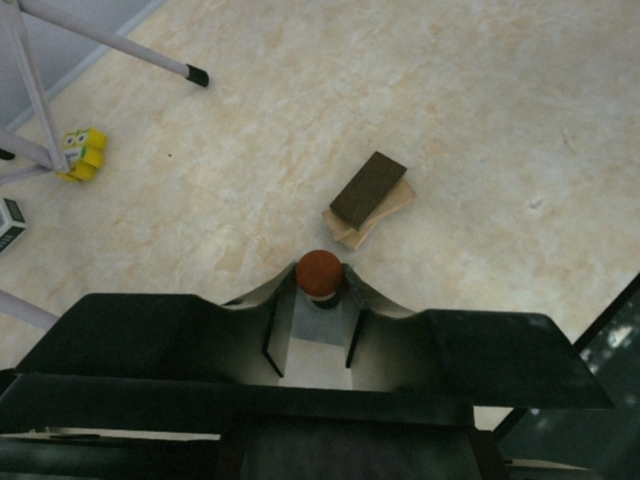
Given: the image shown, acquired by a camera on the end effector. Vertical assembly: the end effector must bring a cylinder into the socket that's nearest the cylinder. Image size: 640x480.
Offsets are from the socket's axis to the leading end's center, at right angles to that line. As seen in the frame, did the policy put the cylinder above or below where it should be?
Above
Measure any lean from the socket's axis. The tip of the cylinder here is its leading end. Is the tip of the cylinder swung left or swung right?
It's swung left.
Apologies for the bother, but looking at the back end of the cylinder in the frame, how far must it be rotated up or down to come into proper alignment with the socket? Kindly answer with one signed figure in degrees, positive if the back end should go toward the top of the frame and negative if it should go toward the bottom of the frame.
-7°
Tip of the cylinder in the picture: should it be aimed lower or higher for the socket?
higher
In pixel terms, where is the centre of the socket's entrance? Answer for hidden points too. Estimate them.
(322, 290)
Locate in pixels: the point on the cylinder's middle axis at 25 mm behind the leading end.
(319, 273)
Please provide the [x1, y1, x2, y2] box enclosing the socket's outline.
[303, 270, 342, 311]
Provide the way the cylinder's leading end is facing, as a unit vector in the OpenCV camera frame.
[0.01, 0.37, 0.93]
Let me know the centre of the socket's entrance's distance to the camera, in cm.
16.6 cm
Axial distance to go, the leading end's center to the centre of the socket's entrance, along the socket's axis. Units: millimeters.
Unclear from nearly end-on: about 0 to 18 mm. A side view would help.
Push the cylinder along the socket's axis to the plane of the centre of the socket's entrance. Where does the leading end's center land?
(321, 281)
